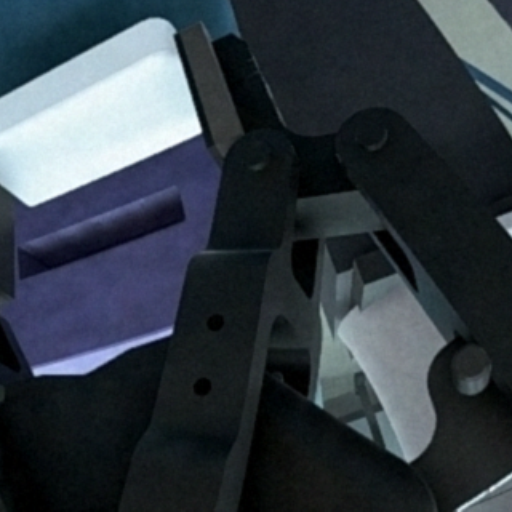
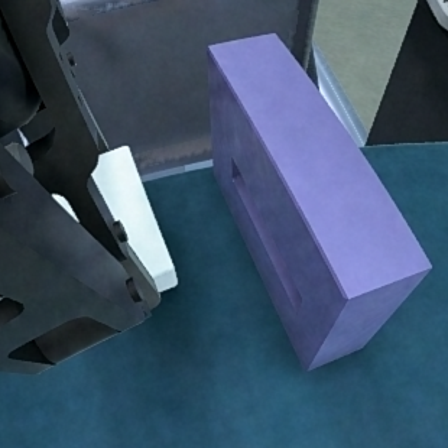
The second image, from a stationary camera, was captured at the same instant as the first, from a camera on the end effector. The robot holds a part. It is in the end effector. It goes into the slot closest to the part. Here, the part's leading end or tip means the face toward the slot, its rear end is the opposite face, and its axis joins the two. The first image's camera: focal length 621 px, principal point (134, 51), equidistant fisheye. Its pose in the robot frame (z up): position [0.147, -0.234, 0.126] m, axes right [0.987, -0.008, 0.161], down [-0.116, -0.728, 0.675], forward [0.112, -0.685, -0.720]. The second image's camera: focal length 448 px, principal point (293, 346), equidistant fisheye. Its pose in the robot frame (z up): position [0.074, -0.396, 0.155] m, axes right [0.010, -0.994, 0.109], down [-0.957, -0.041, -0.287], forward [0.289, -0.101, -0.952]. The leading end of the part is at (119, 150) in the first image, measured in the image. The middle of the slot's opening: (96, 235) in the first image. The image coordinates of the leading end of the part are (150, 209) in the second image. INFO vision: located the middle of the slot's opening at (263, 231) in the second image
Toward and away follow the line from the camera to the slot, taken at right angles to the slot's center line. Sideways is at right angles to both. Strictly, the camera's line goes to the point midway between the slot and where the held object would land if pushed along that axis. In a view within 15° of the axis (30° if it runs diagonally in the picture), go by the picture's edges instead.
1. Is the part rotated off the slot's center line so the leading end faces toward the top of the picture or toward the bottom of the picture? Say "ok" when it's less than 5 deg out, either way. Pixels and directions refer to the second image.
ok
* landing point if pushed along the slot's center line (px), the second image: (236, 180)
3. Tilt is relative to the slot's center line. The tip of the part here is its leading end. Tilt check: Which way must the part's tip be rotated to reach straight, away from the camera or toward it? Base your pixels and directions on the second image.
The tip must be rotated 2° toward the camera.
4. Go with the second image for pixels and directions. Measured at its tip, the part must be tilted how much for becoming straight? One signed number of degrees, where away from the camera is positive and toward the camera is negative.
-2°
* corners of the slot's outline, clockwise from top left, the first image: (16, 245), (177, 184), (186, 220), (19, 280)
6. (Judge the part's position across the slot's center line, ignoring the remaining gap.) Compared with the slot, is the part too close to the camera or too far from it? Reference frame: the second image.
Too far
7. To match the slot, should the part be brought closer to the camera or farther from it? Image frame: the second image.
Closer
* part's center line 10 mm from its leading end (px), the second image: (123, 220)
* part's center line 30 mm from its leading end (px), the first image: (58, 86)
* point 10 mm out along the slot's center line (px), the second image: (233, 241)
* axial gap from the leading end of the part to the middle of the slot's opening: 31 mm
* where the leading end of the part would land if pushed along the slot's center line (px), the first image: (166, 202)
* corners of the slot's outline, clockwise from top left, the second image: (231, 156), (302, 299), (297, 315), (232, 179)
